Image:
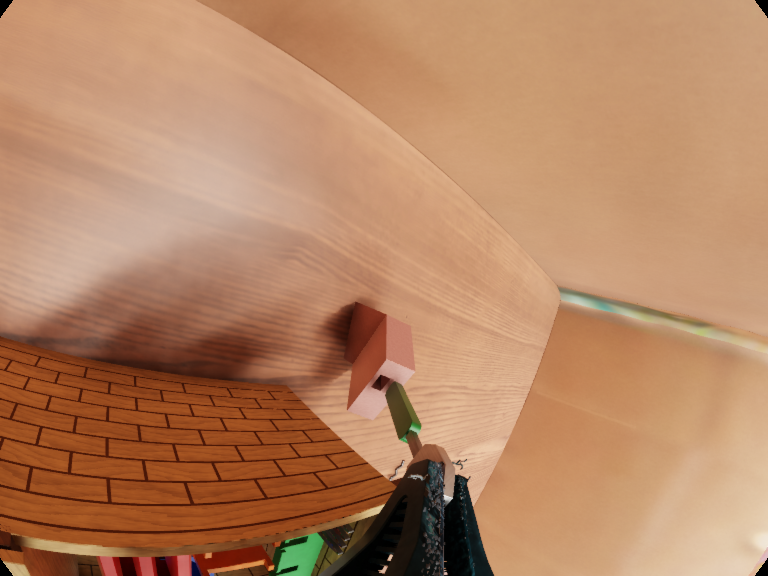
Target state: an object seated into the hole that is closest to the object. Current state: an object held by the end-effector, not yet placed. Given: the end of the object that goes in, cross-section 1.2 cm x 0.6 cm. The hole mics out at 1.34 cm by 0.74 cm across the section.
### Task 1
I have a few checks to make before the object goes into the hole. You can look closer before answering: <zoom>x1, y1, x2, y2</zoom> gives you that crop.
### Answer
<zoom>340, 340, 440, 440</zoom>
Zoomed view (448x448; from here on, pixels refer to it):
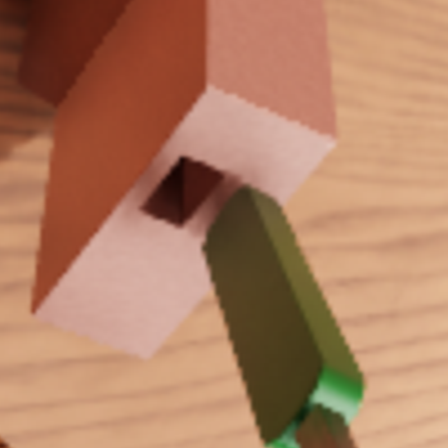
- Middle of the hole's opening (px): [182, 192]
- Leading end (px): [237, 219]
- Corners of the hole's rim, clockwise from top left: [182, 154], [227, 173], [181, 228], [137, 211]
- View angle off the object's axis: 22.9 degrees
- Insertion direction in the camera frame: [0.01, -0.46, 0.89]
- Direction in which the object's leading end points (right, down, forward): [-0.11, -0.06, 0.99]
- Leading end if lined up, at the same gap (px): [181, 204]
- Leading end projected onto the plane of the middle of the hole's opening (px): [237, 207]
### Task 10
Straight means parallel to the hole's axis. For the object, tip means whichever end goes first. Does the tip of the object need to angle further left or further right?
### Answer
Further right
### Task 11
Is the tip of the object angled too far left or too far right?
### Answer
Too far left
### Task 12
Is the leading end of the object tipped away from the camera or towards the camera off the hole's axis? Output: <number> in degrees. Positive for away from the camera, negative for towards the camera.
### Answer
23.8
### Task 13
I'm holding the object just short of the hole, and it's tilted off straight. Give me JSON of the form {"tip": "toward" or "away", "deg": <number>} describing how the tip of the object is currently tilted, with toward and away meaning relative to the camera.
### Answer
{"tip": "away", "deg": 23.8}
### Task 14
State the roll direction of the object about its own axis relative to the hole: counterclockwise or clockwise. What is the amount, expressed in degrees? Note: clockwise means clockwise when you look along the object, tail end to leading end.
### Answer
4.8 degrees clockwise
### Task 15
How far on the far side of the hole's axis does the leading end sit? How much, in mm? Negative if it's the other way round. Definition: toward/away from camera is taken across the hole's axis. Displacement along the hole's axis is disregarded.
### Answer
3
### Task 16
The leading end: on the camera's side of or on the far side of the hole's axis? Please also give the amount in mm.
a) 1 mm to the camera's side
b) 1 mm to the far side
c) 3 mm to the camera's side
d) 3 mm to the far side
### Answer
d
